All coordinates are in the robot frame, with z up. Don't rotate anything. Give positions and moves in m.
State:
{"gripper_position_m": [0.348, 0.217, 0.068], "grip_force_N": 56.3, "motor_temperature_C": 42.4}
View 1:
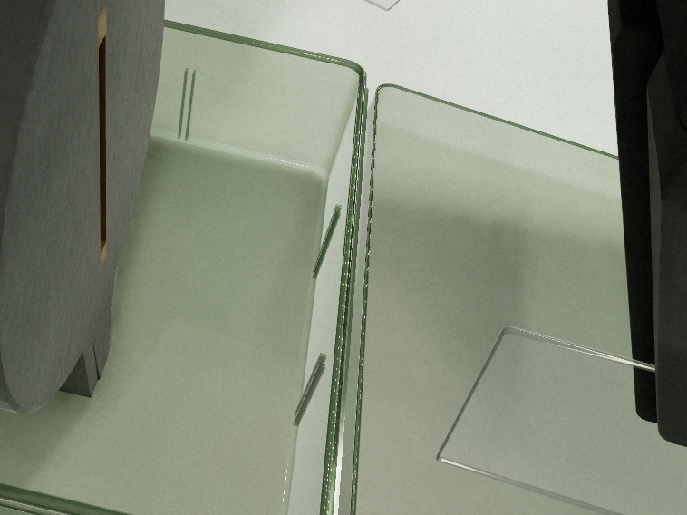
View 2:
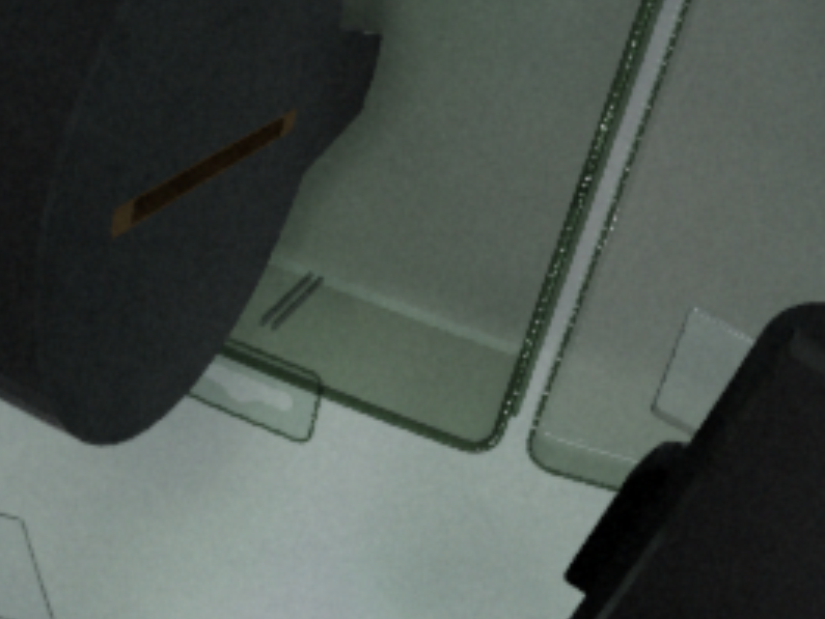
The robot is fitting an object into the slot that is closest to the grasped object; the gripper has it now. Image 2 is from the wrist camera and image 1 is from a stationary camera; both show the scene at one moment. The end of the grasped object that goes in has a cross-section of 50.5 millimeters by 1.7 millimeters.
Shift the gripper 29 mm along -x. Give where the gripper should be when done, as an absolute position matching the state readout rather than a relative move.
[0.319, 0.217, 0.068]
